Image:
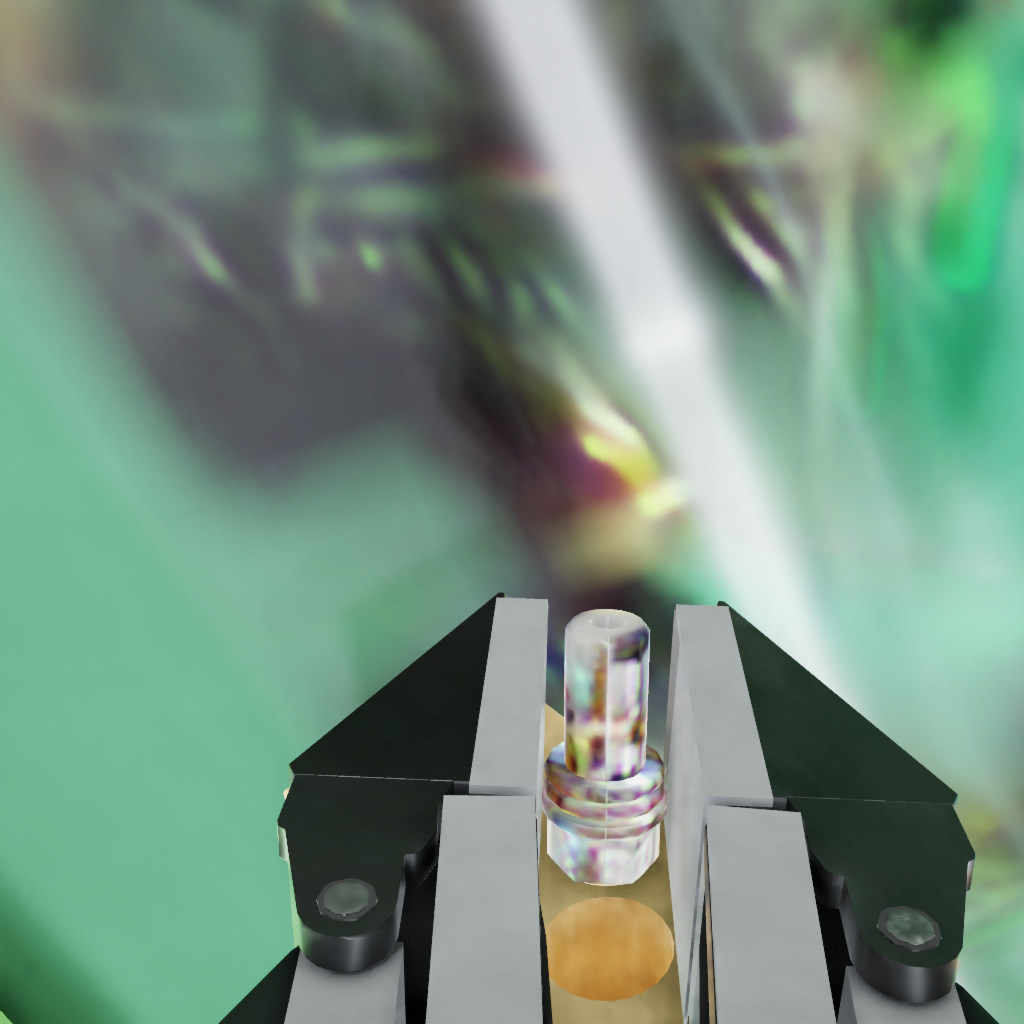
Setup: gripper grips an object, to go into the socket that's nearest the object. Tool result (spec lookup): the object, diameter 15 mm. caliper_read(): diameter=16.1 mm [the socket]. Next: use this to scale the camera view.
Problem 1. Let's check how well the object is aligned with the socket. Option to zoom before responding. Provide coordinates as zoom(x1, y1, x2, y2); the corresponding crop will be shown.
zoom(340, 464, 900, 1024)
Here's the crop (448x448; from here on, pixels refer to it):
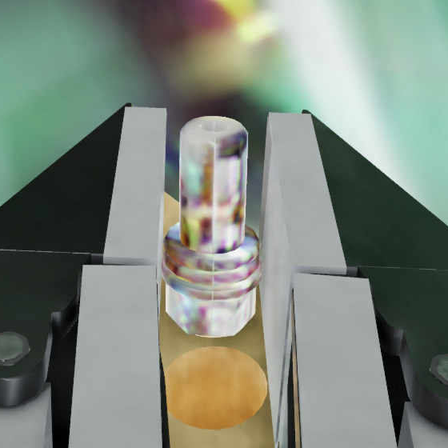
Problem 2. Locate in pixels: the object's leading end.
[210, 316]
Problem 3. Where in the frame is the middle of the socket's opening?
[213, 385]
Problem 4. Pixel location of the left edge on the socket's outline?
[160, 389]
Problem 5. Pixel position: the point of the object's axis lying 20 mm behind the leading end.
[212, 196]
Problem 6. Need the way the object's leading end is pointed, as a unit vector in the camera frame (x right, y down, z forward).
[0.00, 0.96, 0.29]
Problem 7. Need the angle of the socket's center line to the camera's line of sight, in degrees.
43.0
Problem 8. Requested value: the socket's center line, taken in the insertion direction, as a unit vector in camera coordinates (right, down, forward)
[0.10, 0.89, 0.45]
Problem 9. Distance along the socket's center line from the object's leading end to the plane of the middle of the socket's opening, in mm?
9.5 mm
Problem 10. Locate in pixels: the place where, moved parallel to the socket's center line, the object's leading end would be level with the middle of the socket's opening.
[214, 362]
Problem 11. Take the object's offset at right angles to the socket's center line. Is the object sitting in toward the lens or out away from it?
out
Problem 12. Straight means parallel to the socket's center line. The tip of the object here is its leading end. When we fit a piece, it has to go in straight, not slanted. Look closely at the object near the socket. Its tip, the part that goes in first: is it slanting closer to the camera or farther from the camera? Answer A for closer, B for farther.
A
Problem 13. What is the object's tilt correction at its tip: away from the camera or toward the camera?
The tip needs 10.1° away from the camera.
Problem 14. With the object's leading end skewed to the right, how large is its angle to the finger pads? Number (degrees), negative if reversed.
+1.3
